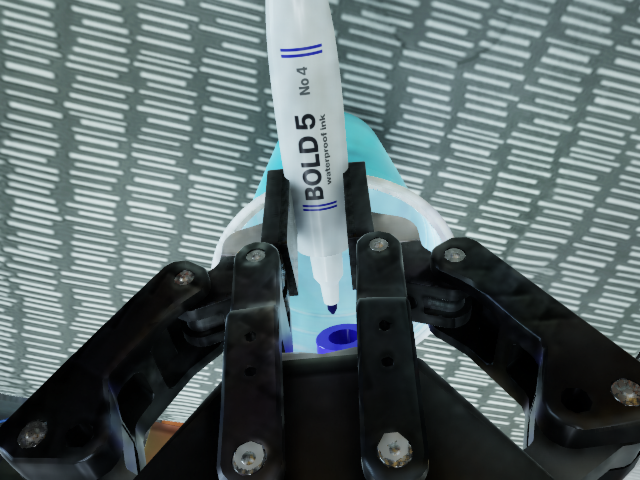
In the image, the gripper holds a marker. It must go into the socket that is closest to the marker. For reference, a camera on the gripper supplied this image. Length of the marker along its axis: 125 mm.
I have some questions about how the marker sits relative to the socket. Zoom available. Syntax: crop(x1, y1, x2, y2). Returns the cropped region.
crop(280, 220, 420, 360)
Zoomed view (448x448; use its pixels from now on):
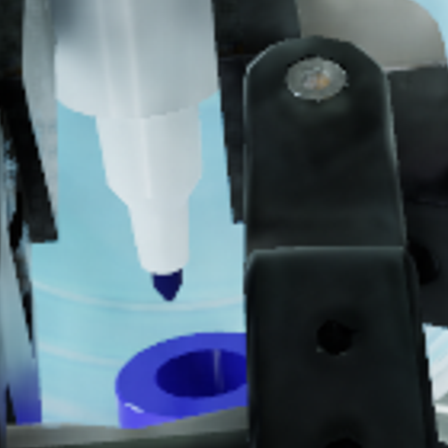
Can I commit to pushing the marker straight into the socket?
No. Swing the marker's rear end 10 deg away from the camera, pivoting on its leading end. Shift the marker 3.3 mm right and 4.8 mm towards the camera. Then guide it straight in.
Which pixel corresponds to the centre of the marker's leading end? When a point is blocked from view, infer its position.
(169, 301)
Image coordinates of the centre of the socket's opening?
(203, 374)
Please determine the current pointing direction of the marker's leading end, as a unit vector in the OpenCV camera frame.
[0.10, 0.74, 0.66]
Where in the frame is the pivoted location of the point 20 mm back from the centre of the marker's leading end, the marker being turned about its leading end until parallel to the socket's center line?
(156, 169)
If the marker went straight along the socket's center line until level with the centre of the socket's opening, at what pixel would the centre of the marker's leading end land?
(175, 352)
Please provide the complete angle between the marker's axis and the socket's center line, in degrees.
10
